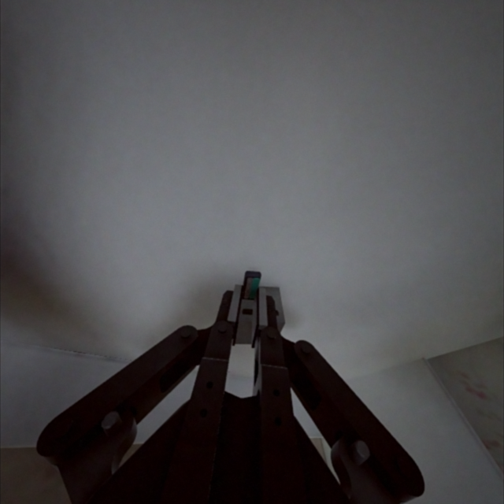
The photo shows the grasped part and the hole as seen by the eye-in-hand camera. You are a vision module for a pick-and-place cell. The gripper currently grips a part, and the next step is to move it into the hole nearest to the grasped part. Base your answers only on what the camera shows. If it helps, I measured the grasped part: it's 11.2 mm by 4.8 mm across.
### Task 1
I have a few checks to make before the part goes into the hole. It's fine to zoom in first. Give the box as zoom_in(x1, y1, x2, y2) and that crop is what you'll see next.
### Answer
zoom_in(190, 240, 290, 340)
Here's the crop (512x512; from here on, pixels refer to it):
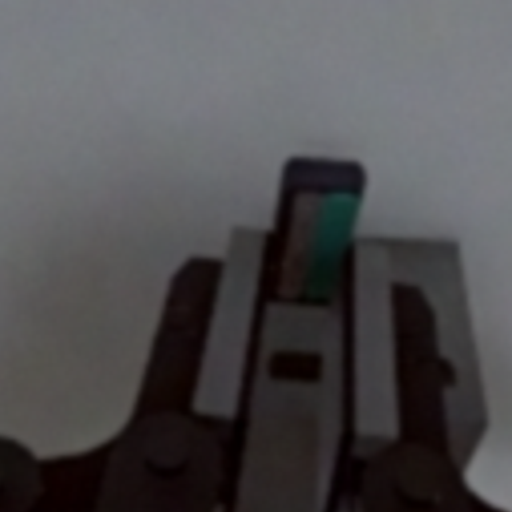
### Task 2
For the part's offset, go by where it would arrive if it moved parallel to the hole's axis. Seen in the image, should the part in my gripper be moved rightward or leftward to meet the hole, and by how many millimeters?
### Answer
Rightward, 3.0 mm
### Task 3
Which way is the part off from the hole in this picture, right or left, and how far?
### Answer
Left, 3.0 mm
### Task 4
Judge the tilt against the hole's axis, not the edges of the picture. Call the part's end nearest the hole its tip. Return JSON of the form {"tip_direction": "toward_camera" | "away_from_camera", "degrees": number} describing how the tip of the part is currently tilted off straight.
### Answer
{"tip_direction": "away_from_camera", "degrees": 11}
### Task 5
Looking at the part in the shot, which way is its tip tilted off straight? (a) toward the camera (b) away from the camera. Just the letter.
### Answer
b
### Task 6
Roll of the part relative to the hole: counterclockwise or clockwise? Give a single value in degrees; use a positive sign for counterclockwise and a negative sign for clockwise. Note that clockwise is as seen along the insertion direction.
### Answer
-2
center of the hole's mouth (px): (300, 366)
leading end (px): (297, 291)
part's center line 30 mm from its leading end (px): (317, 202)
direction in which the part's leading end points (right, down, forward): [-0.11, 0.60, 0.79]
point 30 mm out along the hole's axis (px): (322, 265)
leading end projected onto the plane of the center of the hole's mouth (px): (284, 360)
